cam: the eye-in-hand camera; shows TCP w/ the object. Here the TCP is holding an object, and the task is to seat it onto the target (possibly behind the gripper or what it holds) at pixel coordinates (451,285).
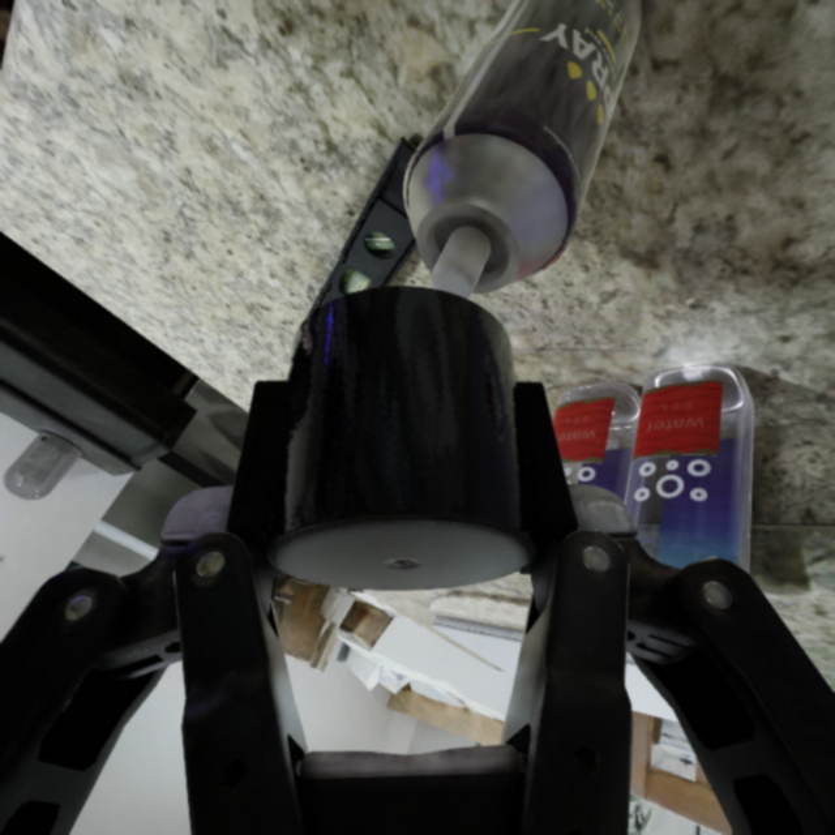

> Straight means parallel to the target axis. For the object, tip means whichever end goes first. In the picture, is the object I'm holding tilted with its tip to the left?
Yes

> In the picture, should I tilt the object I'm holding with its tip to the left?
No

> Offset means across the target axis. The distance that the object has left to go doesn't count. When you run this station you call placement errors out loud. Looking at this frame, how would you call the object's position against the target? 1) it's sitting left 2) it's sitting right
1

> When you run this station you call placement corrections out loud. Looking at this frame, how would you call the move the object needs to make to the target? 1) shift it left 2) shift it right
2

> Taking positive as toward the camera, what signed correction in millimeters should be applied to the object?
+1.4 mm

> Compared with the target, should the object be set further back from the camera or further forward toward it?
Further forward
